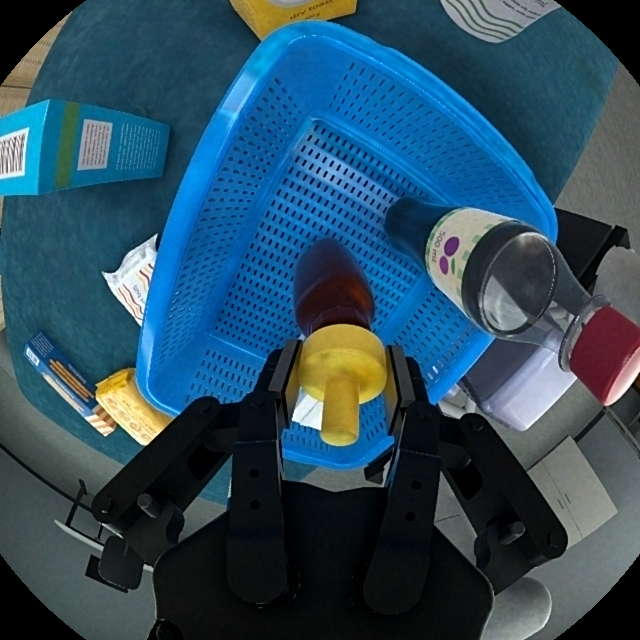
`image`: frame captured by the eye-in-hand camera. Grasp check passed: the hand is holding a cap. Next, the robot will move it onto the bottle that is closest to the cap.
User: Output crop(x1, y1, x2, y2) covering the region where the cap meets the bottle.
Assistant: crop(170, 250, 420, 500)
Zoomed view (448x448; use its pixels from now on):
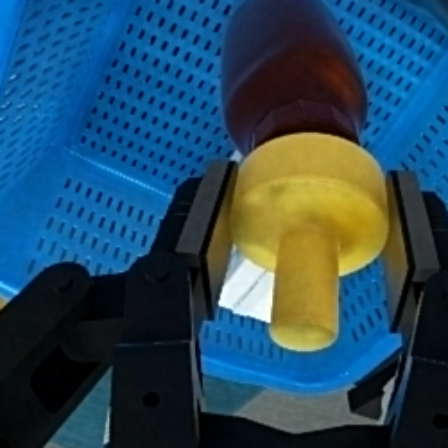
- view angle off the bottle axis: 35 deg
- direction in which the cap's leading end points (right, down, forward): [0.09, -0.62, 0.78]
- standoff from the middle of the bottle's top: 15 mm
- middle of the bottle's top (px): (308, 166)
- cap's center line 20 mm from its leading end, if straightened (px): (320, 238)
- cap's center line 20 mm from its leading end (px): (308, 248)
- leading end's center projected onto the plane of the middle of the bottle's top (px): (304, 159)
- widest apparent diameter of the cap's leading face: 148 px
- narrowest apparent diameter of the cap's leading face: 103 px
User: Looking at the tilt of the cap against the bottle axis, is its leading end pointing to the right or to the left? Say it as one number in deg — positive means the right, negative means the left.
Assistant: 10
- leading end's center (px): (310, 189)
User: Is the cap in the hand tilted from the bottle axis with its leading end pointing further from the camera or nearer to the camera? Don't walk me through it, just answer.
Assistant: nearer
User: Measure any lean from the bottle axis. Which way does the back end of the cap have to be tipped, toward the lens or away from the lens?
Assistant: Toward the lens
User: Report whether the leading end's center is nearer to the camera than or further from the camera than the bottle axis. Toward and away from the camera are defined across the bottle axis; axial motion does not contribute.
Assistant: nearer
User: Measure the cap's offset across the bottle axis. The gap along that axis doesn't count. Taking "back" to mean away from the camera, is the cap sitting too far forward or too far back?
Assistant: too far forward
